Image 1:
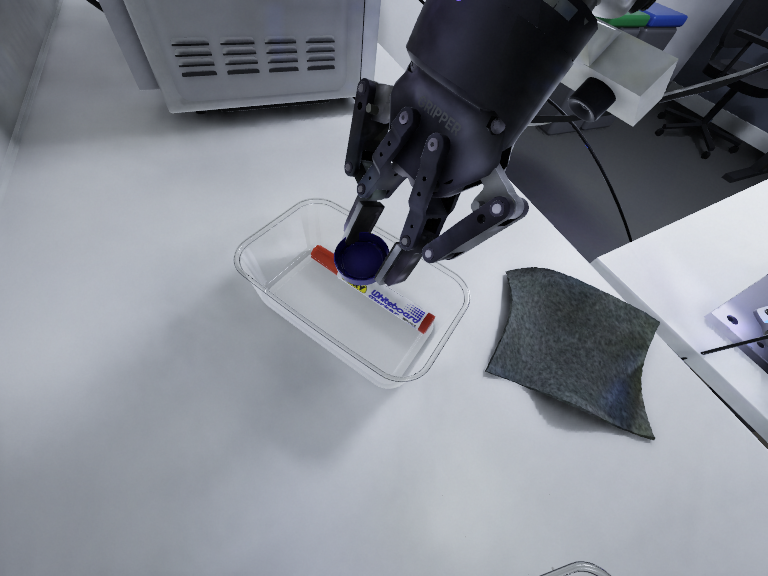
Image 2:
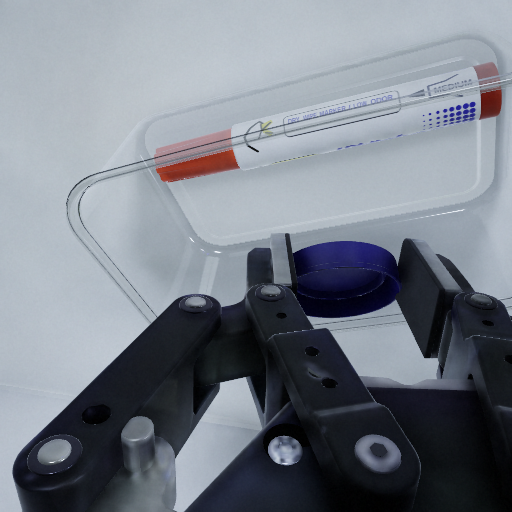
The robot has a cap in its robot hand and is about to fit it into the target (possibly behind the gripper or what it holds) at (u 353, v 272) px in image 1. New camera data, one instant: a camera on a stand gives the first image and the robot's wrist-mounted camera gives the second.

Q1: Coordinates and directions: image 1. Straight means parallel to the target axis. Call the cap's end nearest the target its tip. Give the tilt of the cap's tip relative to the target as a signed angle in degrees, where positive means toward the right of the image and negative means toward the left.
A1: +7.7°
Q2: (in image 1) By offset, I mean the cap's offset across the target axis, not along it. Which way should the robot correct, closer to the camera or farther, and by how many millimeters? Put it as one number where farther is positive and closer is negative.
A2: -0.8 mm
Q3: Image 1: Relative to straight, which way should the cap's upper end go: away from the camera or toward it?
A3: Its upper end should go away from the camera.
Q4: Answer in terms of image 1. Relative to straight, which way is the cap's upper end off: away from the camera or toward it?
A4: Its upper end is off toward the camera.
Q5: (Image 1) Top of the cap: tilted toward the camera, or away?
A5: Toward
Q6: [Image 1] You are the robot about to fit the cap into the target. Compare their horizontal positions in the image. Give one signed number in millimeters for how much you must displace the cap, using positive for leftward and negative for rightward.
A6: +6.7 mm
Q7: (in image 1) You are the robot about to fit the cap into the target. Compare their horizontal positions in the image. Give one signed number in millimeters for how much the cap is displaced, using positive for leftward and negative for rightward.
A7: -6.7 mm
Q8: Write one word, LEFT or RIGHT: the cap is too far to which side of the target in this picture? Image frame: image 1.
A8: RIGHT
